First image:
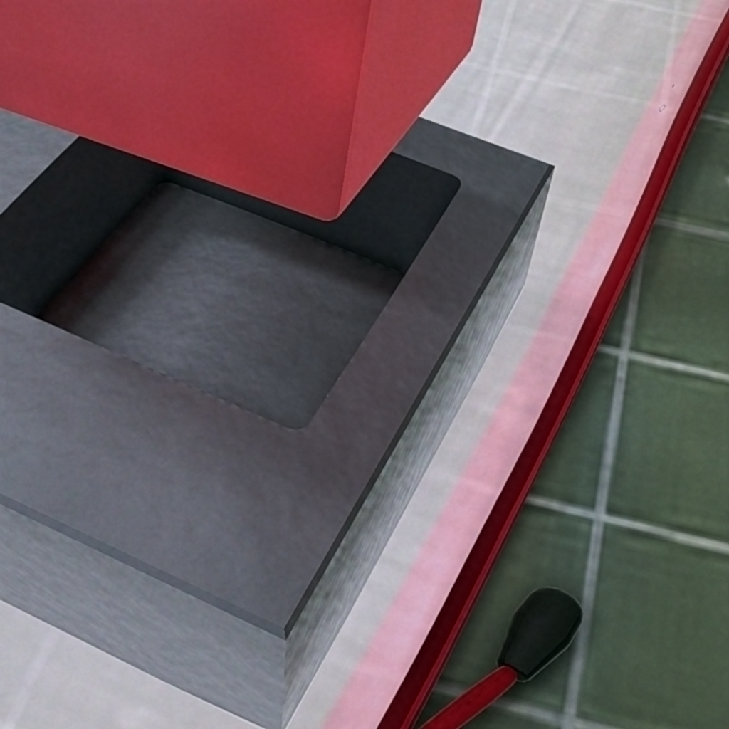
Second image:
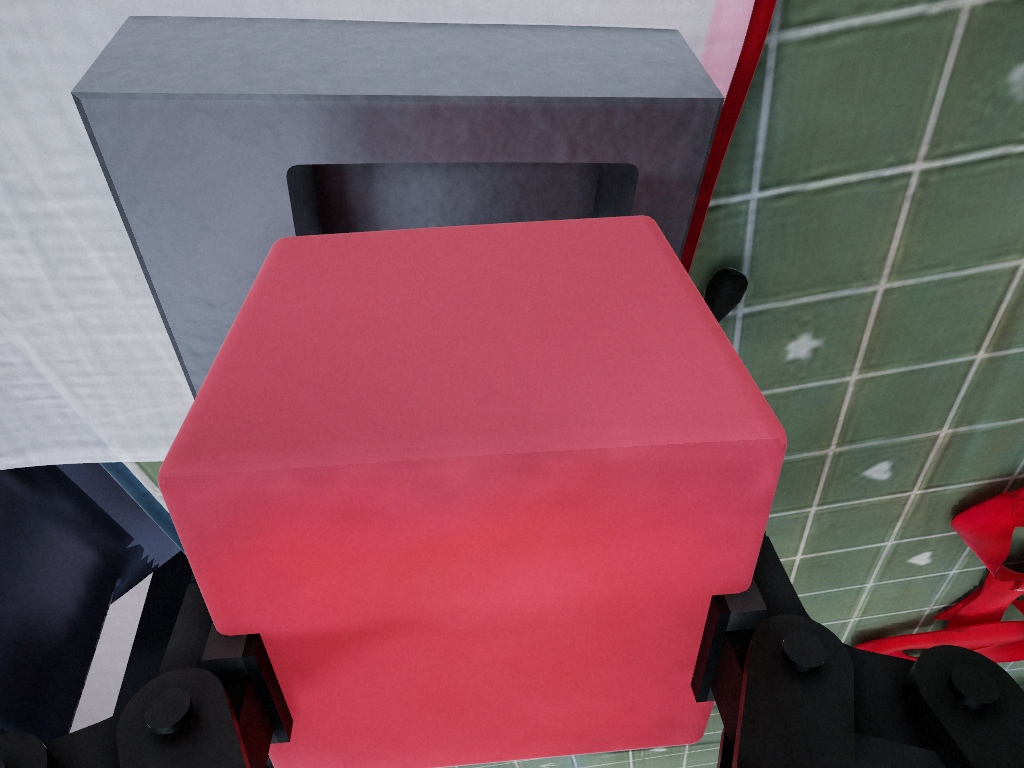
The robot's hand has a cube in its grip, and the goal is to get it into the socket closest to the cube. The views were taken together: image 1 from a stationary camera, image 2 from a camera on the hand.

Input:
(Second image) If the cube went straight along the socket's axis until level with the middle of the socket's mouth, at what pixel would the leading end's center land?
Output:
(463, 278)
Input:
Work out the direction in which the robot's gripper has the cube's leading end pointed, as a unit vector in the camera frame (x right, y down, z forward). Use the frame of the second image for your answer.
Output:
[-0.09, -0.59, 0.80]
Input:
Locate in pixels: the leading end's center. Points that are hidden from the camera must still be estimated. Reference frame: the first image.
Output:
(231, 73)
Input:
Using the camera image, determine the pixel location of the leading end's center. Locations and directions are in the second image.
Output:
(471, 373)
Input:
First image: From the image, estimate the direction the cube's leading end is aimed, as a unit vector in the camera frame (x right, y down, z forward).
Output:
[-0.13, 0.74, 0.66]
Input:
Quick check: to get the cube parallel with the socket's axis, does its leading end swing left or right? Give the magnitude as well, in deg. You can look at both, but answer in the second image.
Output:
0°
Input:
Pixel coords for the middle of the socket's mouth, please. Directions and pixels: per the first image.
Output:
(217, 224)
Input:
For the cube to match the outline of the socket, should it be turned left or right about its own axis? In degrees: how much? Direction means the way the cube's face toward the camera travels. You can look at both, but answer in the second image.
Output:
3° right
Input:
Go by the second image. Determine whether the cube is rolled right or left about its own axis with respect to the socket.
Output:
Left
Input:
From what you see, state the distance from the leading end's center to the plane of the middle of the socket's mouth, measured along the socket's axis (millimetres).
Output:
33.1
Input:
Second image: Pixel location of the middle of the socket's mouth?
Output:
(464, 299)
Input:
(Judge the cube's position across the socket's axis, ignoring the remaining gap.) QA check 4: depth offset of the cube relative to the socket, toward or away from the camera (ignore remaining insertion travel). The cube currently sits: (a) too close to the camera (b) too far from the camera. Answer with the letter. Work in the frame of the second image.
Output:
a
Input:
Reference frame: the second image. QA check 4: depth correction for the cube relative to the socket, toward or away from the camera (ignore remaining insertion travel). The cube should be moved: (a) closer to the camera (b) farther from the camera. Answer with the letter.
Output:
b
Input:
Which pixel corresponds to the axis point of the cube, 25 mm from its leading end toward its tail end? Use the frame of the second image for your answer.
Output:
(476, 450)
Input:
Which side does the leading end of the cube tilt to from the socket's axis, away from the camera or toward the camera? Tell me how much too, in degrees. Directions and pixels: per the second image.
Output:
10° away
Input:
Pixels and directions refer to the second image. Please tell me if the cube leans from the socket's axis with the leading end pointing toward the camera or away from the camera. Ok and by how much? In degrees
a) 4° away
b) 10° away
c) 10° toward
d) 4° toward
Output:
b
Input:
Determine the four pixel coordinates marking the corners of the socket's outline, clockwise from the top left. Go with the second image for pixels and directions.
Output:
(278, 162), (641, 162), (594, 396), (327, 405)
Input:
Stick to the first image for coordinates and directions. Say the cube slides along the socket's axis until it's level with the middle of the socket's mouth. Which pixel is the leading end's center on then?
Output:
(233, 204)
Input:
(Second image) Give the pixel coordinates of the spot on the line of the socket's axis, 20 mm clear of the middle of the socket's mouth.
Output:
(468, 353)
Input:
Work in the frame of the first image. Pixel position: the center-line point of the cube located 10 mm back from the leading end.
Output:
(234, 23)
